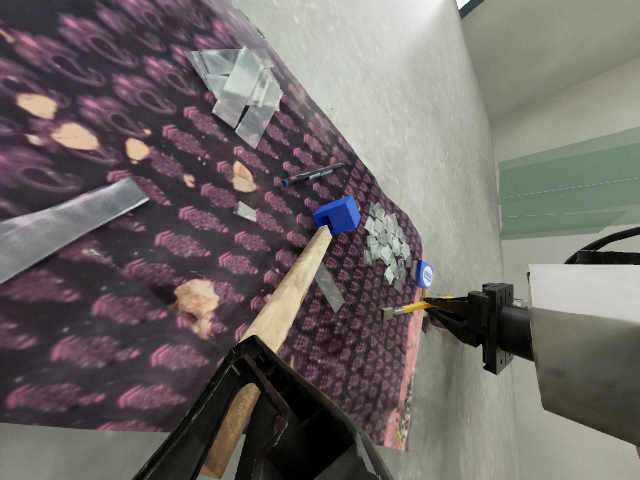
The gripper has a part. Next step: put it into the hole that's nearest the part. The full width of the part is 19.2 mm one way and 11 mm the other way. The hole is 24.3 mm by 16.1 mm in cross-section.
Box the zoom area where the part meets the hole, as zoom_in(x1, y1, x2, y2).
zoom_in(260, 190, 360, 290)
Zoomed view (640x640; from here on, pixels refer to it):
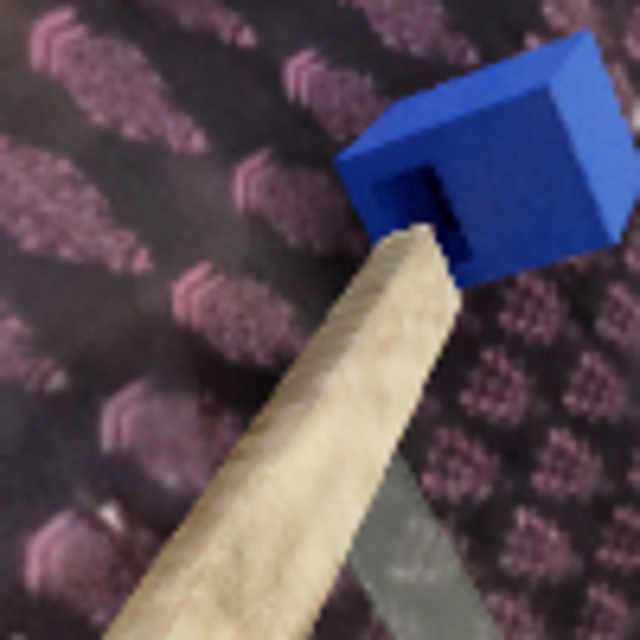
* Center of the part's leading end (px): (421, 271)
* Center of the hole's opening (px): (422, 221)
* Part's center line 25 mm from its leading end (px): (395, 317)
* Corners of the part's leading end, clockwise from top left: (381, 237), (429, 222), (462, 304), (415, 318)
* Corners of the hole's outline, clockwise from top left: (368, 183), (431, 161), (475, 259), (413, 277)
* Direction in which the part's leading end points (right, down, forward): [0.23, -0.39, 0.89]
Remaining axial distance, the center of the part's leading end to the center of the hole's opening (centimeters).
Unclear at this size: about 0.00 to 2.70 cm. A closer look would help.
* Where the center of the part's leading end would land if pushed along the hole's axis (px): (446, 236)
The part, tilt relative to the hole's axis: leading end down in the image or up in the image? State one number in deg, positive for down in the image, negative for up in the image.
+5.0
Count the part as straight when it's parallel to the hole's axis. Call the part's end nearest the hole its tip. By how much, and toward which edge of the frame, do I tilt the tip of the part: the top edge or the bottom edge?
5.0° toward the top edge
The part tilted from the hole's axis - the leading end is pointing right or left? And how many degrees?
5.6 degrees left
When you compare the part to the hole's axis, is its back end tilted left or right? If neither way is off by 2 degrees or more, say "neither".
Right
